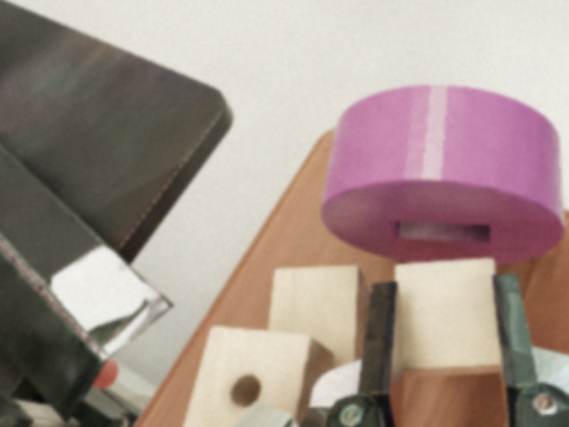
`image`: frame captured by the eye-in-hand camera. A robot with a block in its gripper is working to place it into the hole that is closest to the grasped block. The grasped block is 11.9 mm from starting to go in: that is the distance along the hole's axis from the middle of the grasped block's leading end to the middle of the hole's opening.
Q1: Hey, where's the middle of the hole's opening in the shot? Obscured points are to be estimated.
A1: (440, 231)
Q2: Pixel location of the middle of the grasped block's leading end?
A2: (445, 267)
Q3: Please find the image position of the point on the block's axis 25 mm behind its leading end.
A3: (451, 355)
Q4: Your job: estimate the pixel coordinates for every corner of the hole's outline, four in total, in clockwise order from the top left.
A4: (388, 220), (490, 225), (489, 242), (395, 237)
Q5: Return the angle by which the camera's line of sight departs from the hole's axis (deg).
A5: 71 deg
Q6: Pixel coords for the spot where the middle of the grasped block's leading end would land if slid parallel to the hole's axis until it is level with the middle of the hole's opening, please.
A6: (447, 229)
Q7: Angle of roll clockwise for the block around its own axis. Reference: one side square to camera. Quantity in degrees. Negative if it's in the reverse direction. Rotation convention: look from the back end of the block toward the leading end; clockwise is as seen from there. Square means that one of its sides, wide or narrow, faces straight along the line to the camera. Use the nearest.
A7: -3
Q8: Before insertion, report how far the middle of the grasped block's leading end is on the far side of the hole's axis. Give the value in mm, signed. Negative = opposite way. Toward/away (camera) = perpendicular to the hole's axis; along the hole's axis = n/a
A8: -2.2
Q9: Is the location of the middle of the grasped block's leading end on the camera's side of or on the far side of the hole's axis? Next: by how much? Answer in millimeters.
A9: Camera's side, 2.2 mm
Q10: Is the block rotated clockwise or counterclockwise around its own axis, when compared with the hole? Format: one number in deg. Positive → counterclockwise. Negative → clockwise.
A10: 1
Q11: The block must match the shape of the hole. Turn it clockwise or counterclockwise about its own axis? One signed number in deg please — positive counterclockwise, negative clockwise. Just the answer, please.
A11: -1
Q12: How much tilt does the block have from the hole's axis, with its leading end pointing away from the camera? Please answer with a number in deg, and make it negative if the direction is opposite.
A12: 1
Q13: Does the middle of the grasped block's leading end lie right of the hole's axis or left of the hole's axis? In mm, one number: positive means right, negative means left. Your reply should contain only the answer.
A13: 2.3
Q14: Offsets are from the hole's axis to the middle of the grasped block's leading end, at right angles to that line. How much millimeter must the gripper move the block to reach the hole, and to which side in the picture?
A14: 2.3 mm to the left
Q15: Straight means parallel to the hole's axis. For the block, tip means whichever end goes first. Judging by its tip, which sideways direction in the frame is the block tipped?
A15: Left
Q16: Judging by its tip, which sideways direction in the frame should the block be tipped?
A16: Right
